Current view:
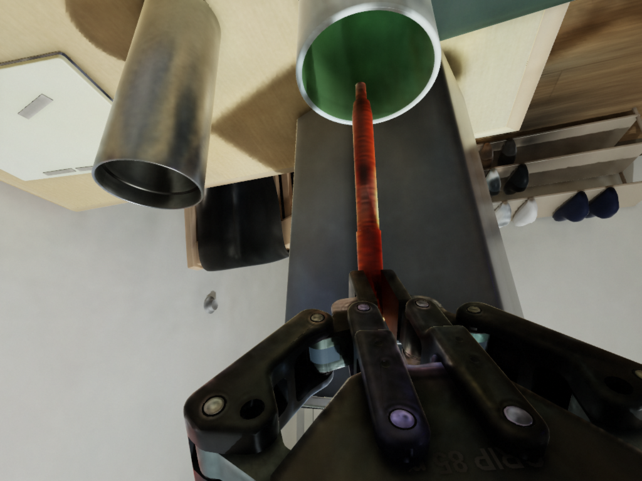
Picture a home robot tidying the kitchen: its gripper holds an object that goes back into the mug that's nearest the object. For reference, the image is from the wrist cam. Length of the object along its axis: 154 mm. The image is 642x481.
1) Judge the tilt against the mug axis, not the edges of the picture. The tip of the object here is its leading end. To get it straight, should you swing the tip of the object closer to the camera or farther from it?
farther
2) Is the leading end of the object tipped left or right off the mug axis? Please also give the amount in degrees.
Right, 1°
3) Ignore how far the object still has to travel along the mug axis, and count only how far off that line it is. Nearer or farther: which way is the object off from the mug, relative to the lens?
Farther
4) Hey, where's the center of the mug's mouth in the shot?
[366, 77]
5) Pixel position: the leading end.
[360, 85]
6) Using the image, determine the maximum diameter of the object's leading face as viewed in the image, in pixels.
10 px
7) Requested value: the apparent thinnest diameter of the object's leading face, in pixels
7 px
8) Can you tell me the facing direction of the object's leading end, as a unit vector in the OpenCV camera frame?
[-0.02, -0.98, 0.22]
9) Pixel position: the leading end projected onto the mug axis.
[366, 79]
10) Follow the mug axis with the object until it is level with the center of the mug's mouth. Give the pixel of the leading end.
[360, 83]
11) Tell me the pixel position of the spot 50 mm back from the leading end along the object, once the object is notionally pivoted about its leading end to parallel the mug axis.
[365, 154]
